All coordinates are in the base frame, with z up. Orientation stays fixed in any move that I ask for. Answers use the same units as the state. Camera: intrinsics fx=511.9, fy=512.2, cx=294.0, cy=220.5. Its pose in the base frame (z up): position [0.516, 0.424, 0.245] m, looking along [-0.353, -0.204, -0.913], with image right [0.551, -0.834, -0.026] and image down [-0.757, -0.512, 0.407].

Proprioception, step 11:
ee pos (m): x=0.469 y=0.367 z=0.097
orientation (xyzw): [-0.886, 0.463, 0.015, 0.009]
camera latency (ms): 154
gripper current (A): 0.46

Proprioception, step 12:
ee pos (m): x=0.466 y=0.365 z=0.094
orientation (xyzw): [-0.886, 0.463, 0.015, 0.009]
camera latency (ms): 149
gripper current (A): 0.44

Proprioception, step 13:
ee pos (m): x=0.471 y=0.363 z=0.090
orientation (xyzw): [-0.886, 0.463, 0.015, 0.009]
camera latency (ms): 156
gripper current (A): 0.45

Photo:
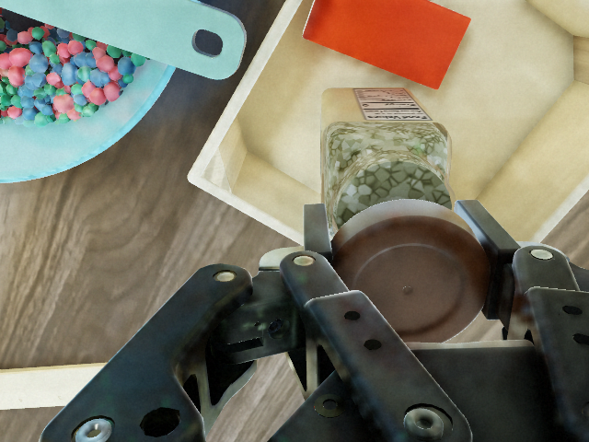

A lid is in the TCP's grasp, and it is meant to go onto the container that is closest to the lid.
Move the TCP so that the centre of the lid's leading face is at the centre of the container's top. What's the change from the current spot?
x=0.009 y=0.008 z=-0.008

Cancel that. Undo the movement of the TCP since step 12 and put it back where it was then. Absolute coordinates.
x=0.466 y=0.365 z=0.094
